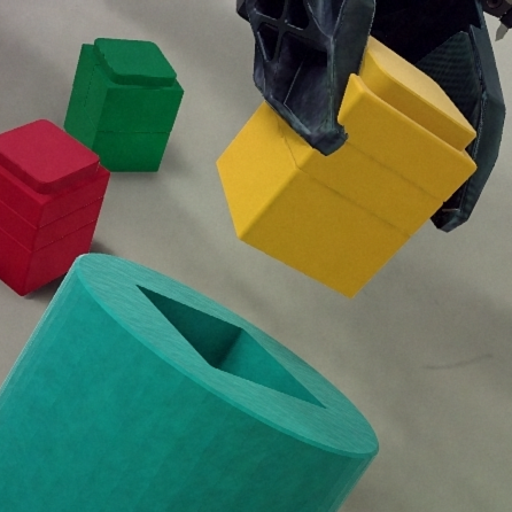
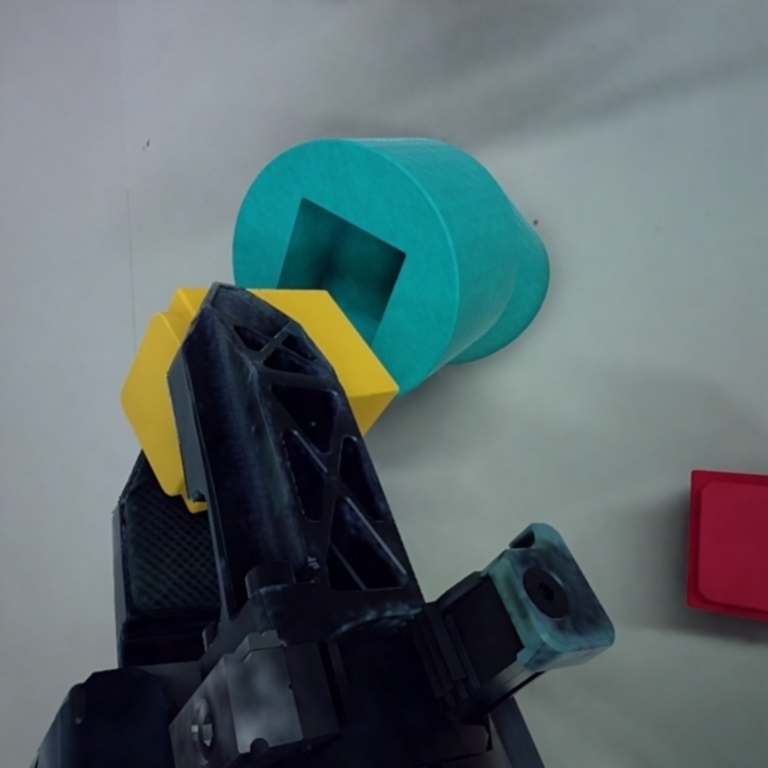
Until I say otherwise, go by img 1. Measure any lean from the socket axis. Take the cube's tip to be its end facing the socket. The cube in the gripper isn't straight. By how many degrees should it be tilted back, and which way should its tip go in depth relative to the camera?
16°, tip toward the camera
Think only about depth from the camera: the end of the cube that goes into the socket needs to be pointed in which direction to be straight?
Toward the camera
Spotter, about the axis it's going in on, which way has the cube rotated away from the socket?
Clockwise
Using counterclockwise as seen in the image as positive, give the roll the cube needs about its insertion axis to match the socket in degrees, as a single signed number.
13
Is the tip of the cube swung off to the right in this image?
No.
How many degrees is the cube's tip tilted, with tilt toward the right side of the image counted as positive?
-8°
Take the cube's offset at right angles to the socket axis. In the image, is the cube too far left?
Yes
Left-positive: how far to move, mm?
-3.9 mm
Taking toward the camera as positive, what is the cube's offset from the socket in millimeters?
-22.6 mm
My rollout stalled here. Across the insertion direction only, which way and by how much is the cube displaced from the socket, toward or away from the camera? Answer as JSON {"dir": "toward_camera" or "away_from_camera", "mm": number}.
{"dir": "away_from_camera", "mm": 22.6}
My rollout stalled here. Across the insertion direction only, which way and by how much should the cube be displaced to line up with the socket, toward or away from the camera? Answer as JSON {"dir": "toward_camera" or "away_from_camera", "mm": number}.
{"dir": "toward_camera", "mm": 22.6}
